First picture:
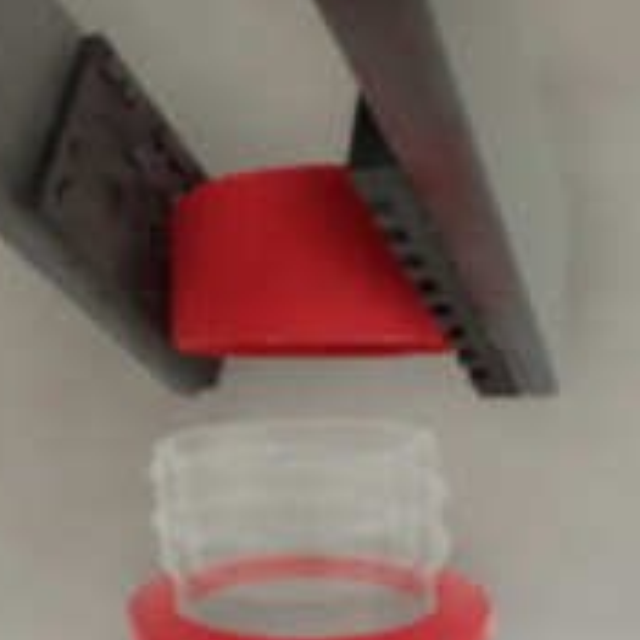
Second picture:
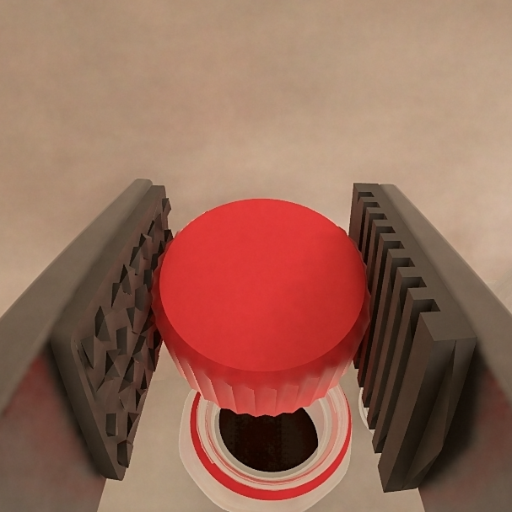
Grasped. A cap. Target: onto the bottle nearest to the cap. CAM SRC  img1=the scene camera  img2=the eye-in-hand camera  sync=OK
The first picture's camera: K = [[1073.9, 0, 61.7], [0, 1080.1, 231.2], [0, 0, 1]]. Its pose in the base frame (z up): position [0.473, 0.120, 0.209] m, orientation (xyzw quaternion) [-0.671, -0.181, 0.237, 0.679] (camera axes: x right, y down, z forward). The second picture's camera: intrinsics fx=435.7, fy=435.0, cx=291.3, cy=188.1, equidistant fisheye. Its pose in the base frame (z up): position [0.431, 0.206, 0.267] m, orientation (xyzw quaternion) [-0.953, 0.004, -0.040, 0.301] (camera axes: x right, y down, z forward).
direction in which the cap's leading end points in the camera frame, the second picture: [-0.06, 0.70, 0.71]
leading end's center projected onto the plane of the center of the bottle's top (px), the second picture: (261, 339)
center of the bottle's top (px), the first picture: (290, 440)
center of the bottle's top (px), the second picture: (273, 416)
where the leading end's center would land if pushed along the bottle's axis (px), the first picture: (326, 416)
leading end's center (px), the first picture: (320, 349)
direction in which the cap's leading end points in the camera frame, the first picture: [-0.01, 0.98, -0.17]
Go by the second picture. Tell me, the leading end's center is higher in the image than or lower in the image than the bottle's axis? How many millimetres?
higher, 13.8 mm
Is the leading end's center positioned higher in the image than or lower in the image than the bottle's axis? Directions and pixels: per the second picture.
higher
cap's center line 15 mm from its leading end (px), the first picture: (316, 206)
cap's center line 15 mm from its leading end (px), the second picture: (262, 279)
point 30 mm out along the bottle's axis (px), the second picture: (284, 391)
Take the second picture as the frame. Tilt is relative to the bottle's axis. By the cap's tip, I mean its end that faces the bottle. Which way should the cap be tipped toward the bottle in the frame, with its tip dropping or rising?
rising
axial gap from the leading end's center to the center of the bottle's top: 6.9 mm
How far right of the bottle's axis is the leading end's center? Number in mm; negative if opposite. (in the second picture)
-2.3
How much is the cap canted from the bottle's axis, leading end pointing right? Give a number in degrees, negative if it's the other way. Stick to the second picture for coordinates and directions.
1
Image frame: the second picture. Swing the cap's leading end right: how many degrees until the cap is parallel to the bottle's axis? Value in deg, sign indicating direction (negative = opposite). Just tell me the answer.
-1
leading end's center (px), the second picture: (262, 328)
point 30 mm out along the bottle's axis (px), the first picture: (265, 113)
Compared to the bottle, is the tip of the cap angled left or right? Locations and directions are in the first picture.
Left.
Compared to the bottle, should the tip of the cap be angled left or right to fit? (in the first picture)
Right.
